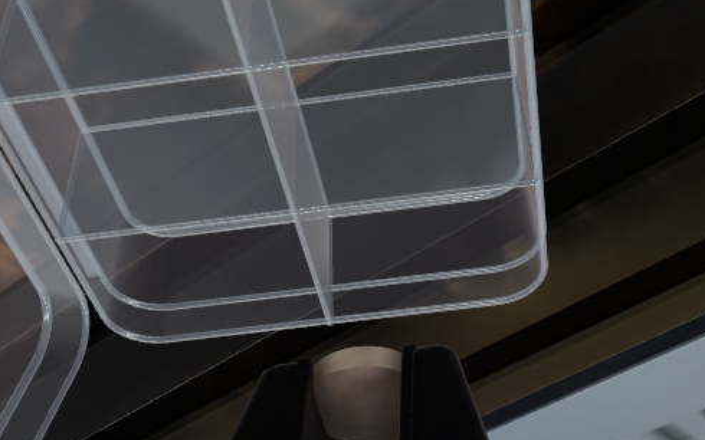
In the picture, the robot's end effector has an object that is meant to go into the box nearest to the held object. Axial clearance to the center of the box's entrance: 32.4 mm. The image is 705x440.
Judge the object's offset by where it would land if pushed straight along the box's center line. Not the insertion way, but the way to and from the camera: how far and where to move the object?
1.2 mm closer to the camera

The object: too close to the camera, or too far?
Too far

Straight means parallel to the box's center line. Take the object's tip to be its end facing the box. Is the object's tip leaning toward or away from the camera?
It's leaning away from the camera.

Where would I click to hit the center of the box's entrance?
[401, 129]

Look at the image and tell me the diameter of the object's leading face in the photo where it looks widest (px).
121

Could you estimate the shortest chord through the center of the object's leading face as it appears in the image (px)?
76

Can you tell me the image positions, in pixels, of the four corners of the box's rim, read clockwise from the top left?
[251, 72], [523, 35], [534, 180], [296, 210]

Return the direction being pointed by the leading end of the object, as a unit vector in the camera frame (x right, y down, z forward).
[-0.03, -0.66, 0.75]

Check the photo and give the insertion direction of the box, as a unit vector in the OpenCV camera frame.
[-0.04, -0.74, 0.67]

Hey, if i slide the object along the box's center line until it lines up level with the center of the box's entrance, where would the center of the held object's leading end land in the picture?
[358, 138]
